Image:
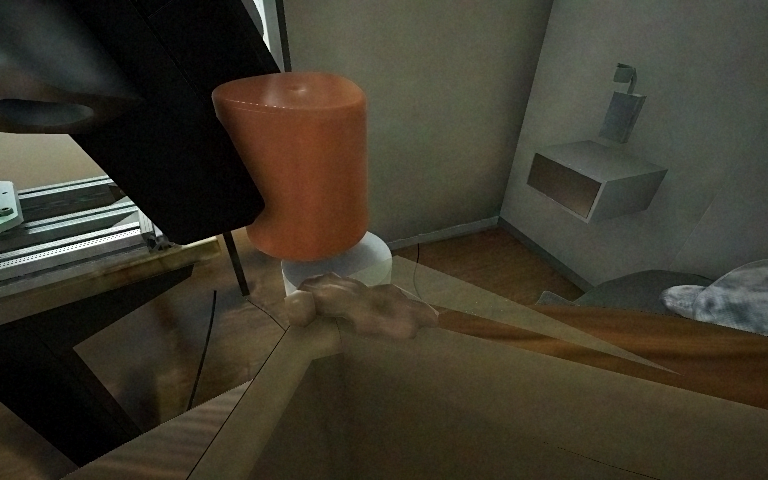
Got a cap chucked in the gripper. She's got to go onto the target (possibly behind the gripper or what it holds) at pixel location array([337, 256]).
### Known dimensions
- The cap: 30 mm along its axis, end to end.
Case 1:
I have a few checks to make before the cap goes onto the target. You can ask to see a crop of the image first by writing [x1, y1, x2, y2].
[160, 20, 480, 340]
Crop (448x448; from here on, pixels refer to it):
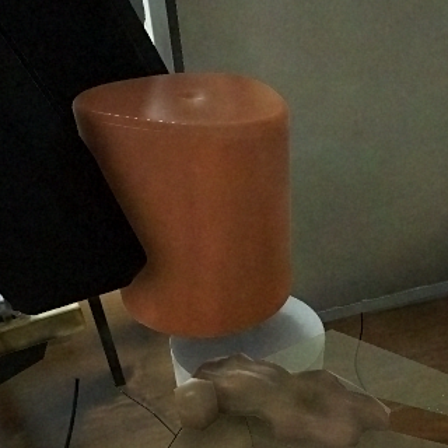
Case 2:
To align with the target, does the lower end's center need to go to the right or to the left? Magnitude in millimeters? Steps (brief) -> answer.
Lower end at (209, 283), target at (248, 331)
Gap along the axis ≈ 8.4 mm
Pushed straight on, it lands at (213, 322)
Its miss has a component of 34.8 px to the left
Scale that way ≈ 5.73 px/mm
Offset = 34.8 / 5.73 = 6.1 mm
Answer: right, 6.1 mm
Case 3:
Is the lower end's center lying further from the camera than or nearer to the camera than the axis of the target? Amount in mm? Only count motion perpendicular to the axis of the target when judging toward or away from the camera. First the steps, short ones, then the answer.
Lower end at (209, 283), target at (248, 331)
Gap along the axis ≈ 8.4 mm
Pushed straight on, it lands at (213, 322)
Its miss has a component of 11.7 px further from the camera
Scale that way ≈ 3.6 px/mm
Offset = 11.7 / 3.6 = 3.2 mm
Answer: further, 3.2 mm
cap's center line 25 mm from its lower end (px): (194, 132)
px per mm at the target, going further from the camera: 3.7
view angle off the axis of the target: 50°
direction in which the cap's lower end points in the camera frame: [-0.06, 0.79, 0.62]
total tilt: 1°
